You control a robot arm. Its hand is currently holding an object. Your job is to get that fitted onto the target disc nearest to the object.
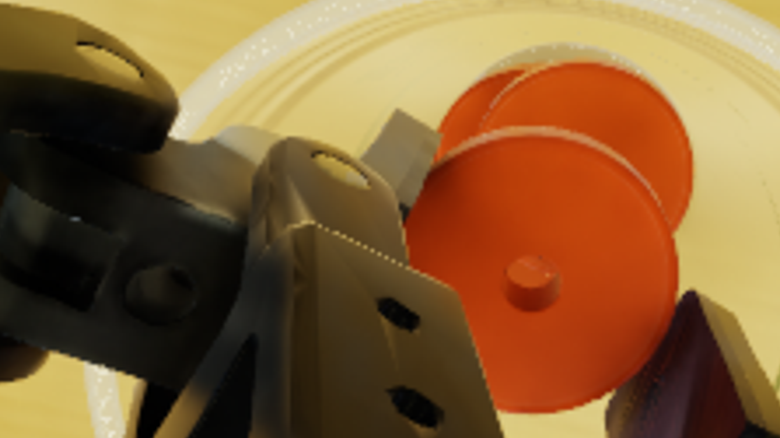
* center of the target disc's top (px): (580, 178)
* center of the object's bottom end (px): (531, 261)
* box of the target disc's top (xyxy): [470, 67, 692, 281]
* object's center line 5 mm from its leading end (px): (531, 273)
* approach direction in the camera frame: [0.08, -0.31, 0.95]
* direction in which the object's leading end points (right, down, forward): [0.00, -0.28, 0.96]
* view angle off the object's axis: 18.7 degrees
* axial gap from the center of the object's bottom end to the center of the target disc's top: 34.7 mm
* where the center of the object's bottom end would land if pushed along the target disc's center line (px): (545, 190)
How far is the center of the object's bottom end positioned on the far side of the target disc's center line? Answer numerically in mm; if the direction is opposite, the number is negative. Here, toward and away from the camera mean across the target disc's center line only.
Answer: +3.1
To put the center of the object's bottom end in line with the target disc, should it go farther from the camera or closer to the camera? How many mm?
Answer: 3.1 mm closer
